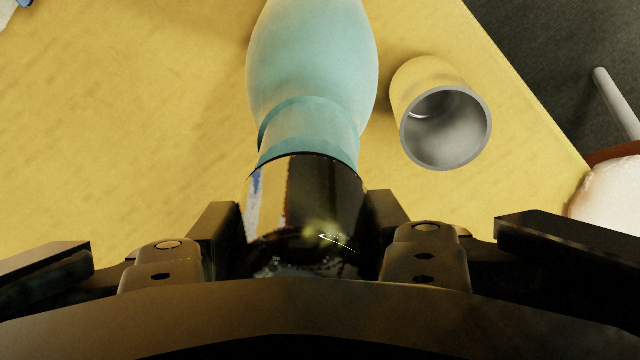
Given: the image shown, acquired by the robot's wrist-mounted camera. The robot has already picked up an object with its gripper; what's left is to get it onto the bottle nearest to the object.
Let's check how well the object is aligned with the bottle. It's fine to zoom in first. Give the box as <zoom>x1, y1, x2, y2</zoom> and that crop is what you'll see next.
<zoom>170, 90, 430, 350</zoom>
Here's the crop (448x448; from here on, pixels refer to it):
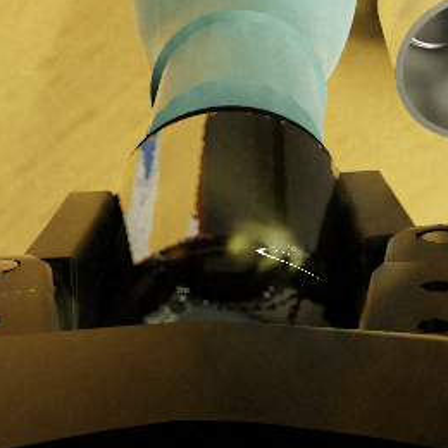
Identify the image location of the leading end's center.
(231, 198)
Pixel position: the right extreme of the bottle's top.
(326, 169)
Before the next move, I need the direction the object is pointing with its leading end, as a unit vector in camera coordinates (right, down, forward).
[-0.01, -0.57, 0.82]
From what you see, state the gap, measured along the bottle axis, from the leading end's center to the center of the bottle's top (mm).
13
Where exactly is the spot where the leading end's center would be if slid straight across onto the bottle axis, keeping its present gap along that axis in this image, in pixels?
(231, 200)
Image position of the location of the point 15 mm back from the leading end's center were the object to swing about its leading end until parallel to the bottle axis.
(228, 248)
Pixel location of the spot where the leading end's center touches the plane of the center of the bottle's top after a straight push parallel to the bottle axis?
(232, 163)
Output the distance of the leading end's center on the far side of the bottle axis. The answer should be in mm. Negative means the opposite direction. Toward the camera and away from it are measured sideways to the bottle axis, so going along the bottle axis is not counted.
0
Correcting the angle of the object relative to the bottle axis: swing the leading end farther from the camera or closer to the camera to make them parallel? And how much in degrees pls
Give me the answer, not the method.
7.4° farther
